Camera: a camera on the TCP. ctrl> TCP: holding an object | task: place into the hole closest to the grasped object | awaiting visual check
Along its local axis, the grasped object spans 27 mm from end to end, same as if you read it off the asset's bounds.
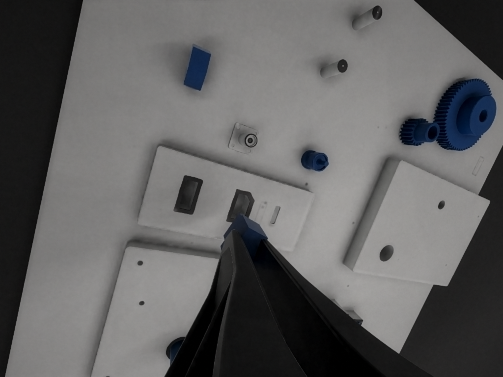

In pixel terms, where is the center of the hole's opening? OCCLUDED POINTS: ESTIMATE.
[241, 207]
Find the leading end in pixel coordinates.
[236, 227]
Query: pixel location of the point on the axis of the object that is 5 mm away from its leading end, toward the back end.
[238, 230]
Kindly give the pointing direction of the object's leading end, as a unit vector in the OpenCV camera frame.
[-0.23, -0.26, 0.94]
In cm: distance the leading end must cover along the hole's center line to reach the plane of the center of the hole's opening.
2.33 cm
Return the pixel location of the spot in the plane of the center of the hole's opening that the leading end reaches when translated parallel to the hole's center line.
[227, 213]
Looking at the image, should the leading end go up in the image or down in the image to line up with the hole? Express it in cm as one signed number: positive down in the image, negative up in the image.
-0.32
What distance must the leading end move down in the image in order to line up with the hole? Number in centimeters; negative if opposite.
-0.32
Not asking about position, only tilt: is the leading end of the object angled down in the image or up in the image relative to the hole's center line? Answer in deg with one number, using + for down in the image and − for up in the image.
-1
